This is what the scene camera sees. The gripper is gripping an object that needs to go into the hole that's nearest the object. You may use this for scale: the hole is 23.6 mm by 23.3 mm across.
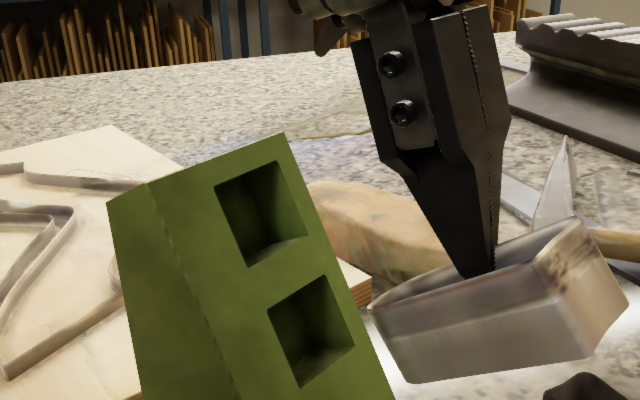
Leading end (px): [392, 334]
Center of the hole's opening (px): [312, 329]
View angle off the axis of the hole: 39°
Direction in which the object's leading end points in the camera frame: [-0.58, 0.34, 0.74]
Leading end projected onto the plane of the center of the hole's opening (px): [325, 338]
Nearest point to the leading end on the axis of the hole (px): [379, 323]

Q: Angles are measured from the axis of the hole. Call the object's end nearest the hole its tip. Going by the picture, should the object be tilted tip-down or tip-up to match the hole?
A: tip-up

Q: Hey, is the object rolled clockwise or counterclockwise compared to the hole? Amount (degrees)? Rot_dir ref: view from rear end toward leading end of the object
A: 1° counterclockwise

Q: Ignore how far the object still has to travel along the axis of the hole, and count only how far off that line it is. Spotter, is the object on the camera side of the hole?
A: No

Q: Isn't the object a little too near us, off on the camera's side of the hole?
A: No

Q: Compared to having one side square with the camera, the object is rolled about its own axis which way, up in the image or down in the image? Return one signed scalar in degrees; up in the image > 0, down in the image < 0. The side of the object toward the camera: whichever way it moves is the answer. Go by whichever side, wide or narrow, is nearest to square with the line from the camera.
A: -17

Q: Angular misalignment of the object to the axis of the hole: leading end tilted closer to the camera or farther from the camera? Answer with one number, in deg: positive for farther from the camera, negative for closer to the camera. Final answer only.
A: +3

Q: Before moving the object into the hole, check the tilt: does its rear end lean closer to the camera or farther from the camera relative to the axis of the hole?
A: Closer
